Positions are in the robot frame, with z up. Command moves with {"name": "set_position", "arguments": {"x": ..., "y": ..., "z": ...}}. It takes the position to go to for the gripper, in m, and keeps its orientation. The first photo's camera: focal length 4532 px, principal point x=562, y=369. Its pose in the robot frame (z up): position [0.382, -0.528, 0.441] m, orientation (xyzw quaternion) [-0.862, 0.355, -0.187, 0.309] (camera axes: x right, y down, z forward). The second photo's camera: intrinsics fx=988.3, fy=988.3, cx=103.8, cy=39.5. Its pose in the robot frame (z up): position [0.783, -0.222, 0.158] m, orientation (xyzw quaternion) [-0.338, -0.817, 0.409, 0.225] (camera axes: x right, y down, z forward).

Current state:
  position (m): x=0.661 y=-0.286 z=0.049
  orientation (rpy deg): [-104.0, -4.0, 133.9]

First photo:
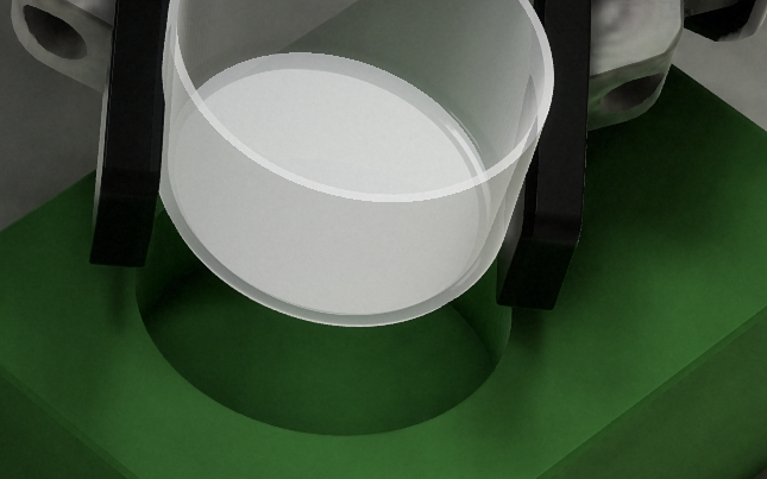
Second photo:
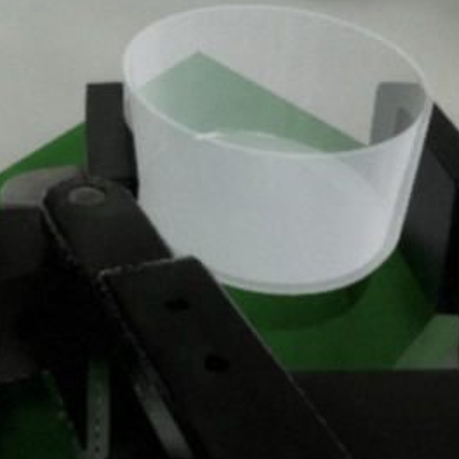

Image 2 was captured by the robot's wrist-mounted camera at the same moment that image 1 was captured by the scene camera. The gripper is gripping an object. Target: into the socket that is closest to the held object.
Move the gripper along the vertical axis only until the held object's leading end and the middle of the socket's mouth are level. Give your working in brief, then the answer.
Now at x=0.661 y=-0.286 z=0.049
Move by x=0.000 y=0.000 z=-0.011
x: 0.661 + 0.000 = 0.661
y: -0.286 + 0.000 = -0.286
z: 0.049 - 0.011 = 0.038
So: {"name": "set_position", "arguments": {"x": 0.661, "y": -0.286, "z": 0.038}}
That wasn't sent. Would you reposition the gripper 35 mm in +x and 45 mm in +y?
{"name": "set_position", "arguments": {"x": 0.696, "y": -0.241, "z": 0.049}}
